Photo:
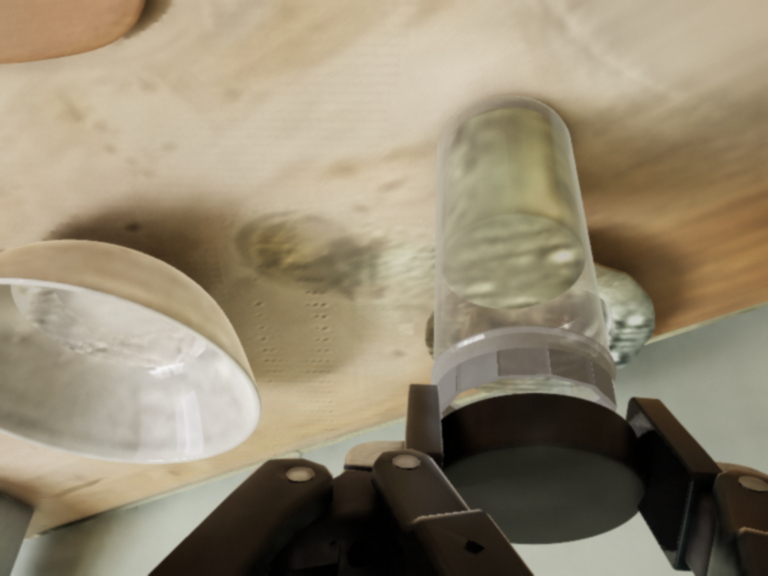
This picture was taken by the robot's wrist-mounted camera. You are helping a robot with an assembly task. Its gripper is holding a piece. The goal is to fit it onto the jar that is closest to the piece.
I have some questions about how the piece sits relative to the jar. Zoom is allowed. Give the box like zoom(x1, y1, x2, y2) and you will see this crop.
zoom(410, 266, 720, 576)
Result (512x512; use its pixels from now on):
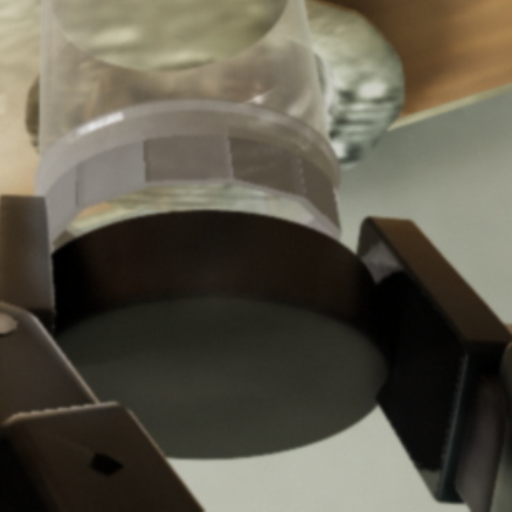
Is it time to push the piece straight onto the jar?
No. Tilt the piece's back end 4.6 degrees away from the camera, pivoting on its leading end. Then push it straight on.
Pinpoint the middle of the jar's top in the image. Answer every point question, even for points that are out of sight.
(190,256)
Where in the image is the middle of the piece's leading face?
(195,306)
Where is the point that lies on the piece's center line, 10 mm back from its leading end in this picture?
(201,370)
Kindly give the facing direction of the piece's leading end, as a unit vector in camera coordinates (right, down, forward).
[0.07, -0.73, 0.68]
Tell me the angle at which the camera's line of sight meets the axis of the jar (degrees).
62.6 degrees
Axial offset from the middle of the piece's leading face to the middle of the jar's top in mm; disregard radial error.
8 mm
